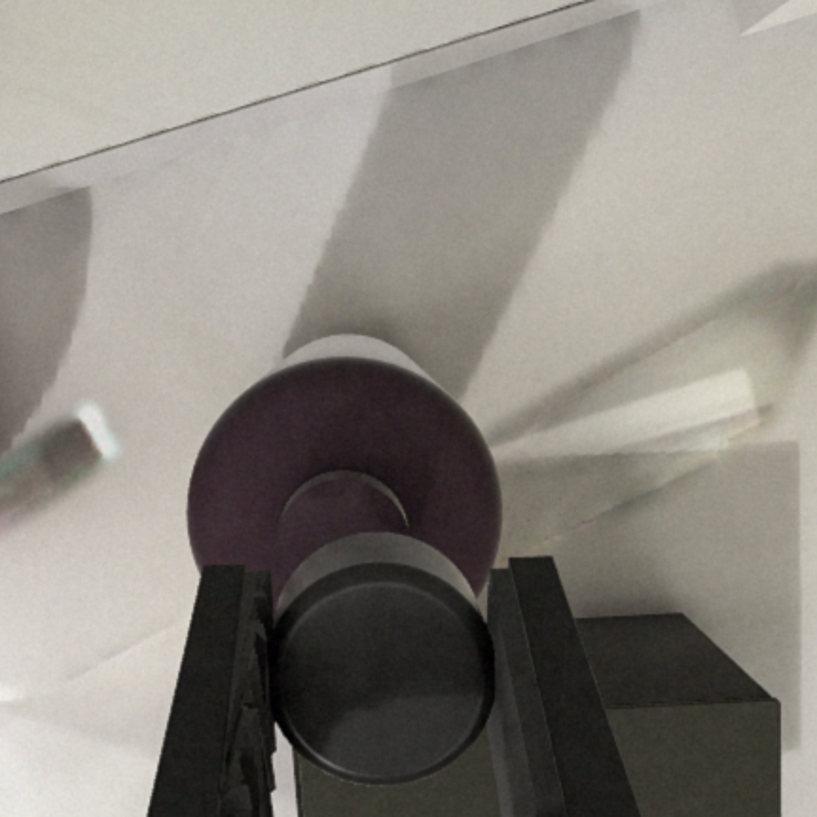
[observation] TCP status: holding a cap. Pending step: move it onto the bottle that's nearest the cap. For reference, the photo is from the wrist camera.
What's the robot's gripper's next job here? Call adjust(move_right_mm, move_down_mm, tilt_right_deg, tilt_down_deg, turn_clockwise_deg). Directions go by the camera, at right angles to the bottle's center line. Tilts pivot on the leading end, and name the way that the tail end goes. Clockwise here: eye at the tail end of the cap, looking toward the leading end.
adjust(-5.9, -7.4, 0, 0, 0)
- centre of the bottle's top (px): [342, 546]
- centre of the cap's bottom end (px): [376, 632]
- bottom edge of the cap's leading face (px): [375, 730]
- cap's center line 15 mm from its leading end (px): [379, 662]
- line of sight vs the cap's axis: 17 degrees
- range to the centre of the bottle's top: 21.1 cm
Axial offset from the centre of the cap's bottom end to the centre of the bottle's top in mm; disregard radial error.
Can't tell exactly from nearly end-on: probably 23 to 45 mm. A side view would help.
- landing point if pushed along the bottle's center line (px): [373, 583]
